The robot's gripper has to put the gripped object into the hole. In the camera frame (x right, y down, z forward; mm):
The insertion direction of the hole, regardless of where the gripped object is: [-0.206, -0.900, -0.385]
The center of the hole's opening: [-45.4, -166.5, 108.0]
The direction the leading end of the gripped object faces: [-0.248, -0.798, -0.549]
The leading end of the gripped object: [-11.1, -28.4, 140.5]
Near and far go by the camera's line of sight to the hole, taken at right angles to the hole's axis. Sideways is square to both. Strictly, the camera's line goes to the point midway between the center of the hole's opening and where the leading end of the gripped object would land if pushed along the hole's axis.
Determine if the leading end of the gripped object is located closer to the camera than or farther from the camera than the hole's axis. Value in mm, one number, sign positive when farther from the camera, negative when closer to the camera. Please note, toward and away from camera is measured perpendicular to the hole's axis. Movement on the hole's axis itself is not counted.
-25
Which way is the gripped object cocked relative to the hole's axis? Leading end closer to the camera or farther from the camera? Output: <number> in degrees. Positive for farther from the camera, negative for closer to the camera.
-11
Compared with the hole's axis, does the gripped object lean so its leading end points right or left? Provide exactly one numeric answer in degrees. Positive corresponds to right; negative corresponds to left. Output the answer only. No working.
-4
